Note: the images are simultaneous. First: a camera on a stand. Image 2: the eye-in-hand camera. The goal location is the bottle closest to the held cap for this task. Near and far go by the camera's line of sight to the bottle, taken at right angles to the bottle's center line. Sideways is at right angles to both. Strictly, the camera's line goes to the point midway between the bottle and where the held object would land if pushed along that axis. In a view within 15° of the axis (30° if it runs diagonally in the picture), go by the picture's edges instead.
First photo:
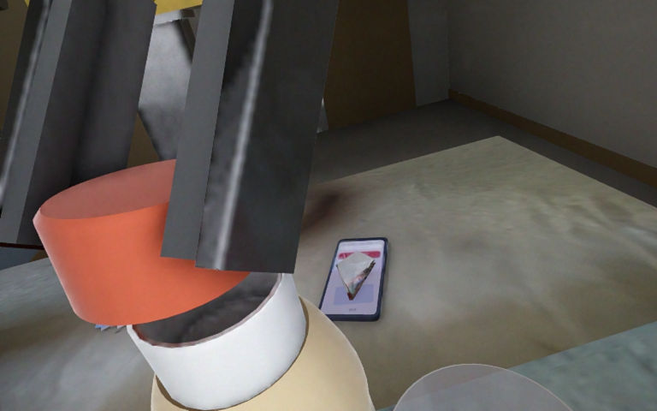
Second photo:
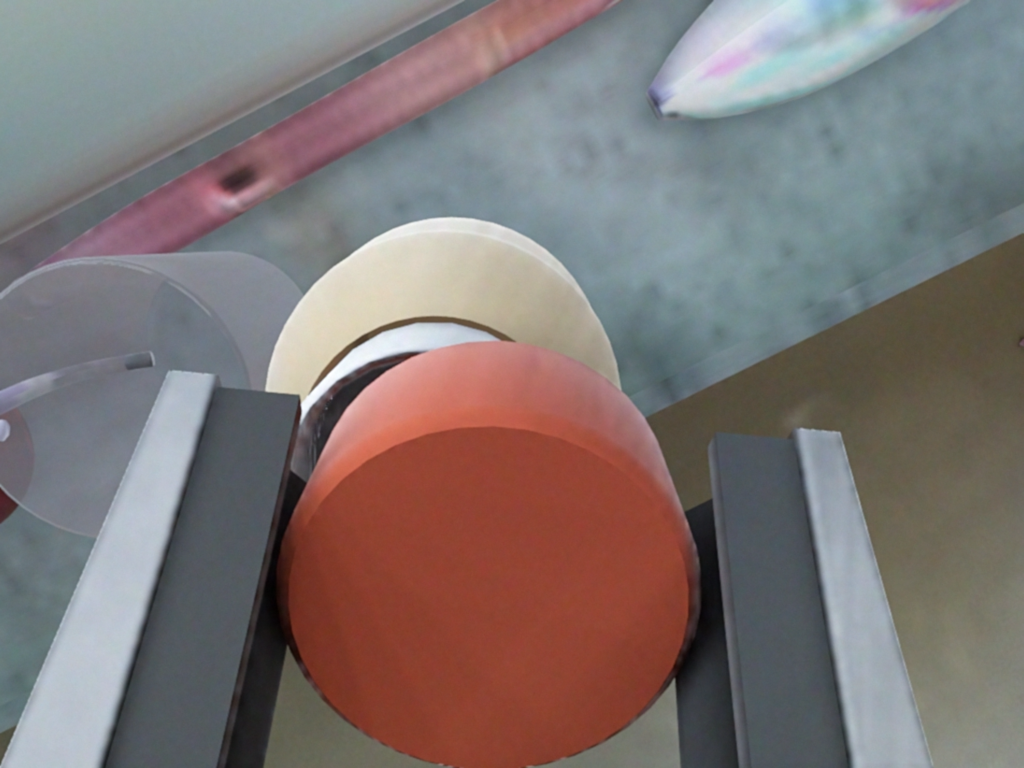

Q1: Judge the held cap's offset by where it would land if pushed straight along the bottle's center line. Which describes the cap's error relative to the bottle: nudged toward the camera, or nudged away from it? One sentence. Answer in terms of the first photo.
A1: It's nudged away from the camera.
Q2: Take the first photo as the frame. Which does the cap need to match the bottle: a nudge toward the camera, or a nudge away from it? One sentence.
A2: It needs a nudge toward the camera.
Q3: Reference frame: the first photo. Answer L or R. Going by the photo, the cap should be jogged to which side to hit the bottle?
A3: R
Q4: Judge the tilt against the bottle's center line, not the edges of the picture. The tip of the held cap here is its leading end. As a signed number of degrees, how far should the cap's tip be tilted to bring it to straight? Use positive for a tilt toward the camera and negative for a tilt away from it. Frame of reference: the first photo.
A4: -4°
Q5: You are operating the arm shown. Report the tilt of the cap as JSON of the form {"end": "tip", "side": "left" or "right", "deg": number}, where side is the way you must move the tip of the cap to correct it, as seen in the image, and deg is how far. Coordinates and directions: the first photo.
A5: {"end": "tip", "side": "right", "deg": 8}
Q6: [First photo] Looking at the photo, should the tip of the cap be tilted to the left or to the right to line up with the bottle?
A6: To the right.
